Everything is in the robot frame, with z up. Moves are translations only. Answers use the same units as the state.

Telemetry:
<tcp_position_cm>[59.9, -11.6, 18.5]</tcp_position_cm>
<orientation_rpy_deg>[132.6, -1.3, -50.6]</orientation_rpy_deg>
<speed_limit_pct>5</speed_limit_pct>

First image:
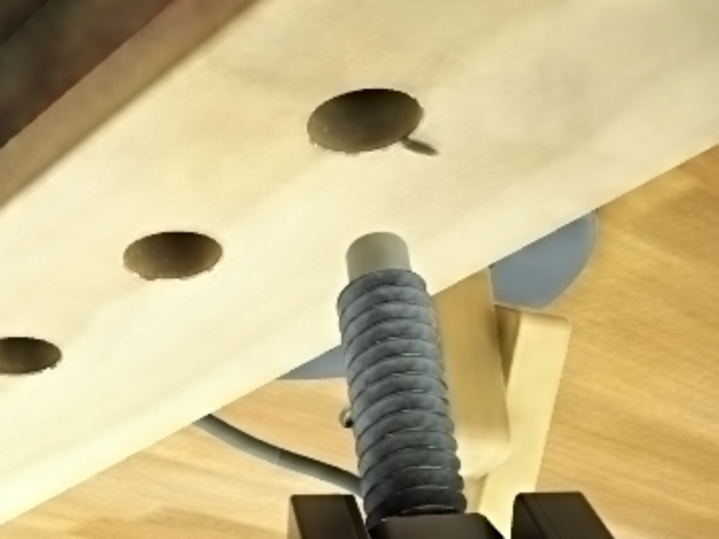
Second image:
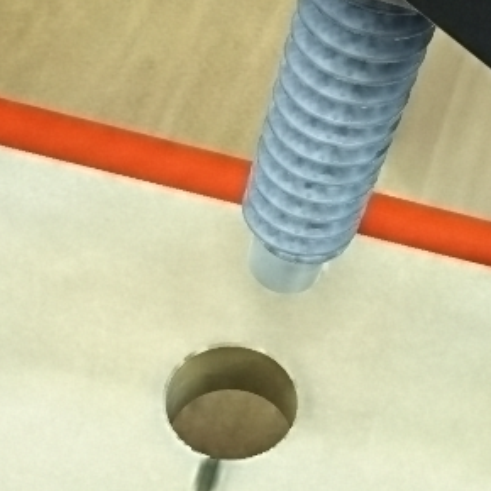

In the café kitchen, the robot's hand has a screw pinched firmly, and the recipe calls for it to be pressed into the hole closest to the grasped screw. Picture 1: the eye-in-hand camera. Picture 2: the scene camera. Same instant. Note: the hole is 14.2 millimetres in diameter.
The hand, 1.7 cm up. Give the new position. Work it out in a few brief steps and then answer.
Now at [59.9, -11.6, 18.5]
Move by [0.0, 0.0, 1.7]
x: 59.9 + 0.0 = 59.9
y: -11.6 + 0.0 = -11.6
z: 18.5 + 1.7 = 20.2
Answer: [59.9, -11.6, 20.2]
